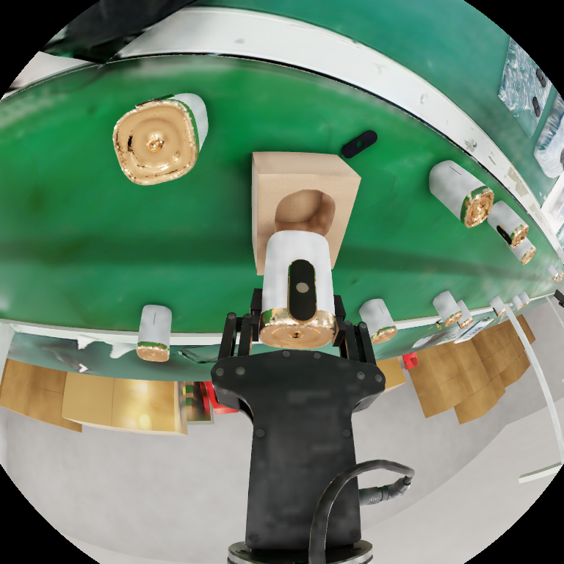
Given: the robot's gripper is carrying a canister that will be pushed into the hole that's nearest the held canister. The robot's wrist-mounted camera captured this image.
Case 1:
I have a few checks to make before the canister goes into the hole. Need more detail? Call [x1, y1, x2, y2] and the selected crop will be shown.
[160, 180, 400, 420]
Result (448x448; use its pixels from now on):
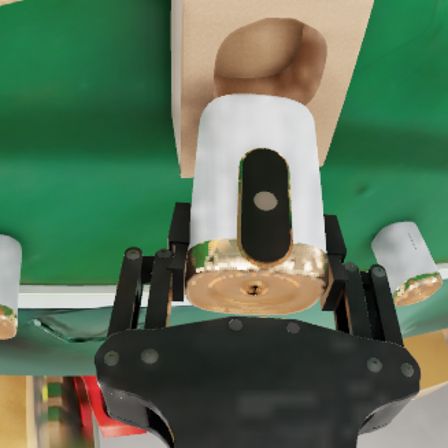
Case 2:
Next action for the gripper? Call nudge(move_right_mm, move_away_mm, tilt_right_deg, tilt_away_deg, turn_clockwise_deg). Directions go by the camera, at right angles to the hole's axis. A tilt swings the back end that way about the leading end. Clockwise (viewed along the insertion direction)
nudge(16.1, -12.2, 14, -2, 0)
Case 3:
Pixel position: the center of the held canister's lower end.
x=255, y=132
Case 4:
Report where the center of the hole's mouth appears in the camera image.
x=270, y=72
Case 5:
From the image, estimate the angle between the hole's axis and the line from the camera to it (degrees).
38
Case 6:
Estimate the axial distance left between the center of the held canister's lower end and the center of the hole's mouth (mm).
20
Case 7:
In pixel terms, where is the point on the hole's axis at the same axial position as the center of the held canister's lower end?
x=282, y=99
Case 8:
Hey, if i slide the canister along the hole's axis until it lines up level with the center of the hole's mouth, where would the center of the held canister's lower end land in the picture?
x=245, y=104
